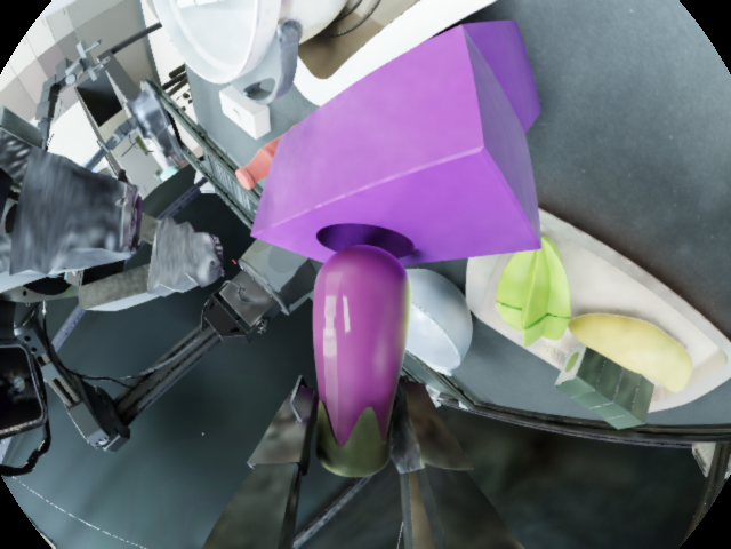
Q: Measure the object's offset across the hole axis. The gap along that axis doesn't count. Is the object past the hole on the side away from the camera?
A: No

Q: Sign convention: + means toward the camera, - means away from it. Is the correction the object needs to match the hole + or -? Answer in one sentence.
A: The correction is -.

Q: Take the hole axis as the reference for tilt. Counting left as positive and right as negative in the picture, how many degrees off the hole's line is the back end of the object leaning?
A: -4°

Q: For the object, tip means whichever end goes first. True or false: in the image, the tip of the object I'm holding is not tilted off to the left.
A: False

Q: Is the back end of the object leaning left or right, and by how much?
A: Right, 4°
